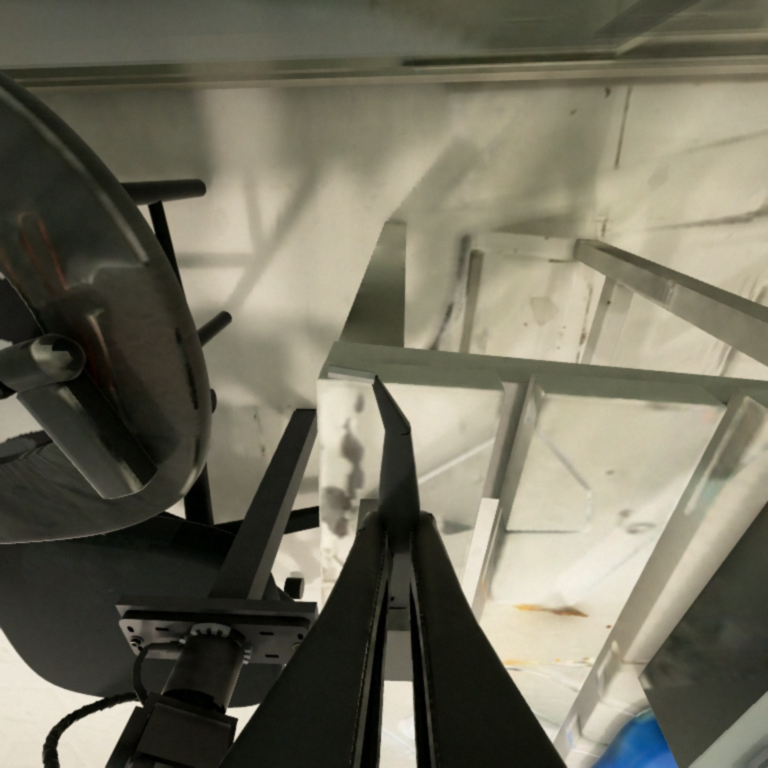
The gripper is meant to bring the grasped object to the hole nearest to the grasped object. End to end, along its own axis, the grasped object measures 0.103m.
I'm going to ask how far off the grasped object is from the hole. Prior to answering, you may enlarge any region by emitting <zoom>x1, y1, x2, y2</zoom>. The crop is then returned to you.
<zoom>310, 470, 470, 630</zoom>
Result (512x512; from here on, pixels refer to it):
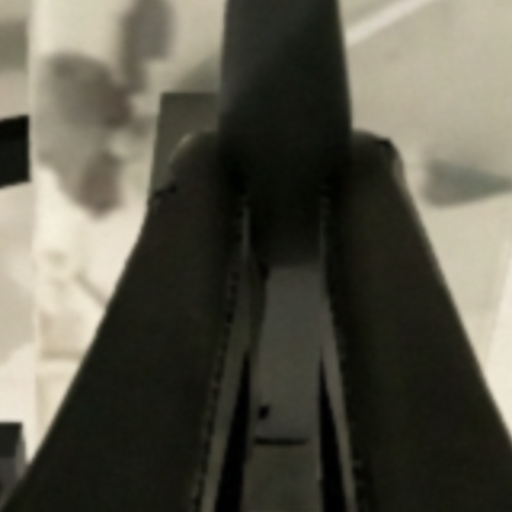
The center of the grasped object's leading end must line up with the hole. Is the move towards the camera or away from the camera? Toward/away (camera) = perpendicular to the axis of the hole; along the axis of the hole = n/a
away
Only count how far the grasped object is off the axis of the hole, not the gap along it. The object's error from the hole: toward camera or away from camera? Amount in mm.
Toward camera, 1.8 mm.
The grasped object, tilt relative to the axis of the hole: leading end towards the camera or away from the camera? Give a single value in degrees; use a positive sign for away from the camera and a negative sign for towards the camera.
17
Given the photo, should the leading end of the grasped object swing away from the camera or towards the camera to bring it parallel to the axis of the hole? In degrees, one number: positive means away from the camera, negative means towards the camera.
-17
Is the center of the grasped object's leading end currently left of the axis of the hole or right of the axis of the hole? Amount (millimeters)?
right, 2.4 mm
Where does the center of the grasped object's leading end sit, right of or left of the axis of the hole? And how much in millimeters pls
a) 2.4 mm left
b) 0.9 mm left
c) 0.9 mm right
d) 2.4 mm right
d
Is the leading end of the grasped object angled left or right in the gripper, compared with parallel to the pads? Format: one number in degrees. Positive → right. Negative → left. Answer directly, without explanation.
0
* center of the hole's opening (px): (264, 429)
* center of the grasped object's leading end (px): (287, 428)
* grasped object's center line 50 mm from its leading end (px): (281, 200)
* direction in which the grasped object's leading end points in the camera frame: [0.04, 0.71, 0.70]
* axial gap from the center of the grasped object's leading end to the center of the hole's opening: 2.8 mm
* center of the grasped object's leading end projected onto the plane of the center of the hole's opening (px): (288, 446)
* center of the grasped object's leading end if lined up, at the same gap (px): (264, 412)
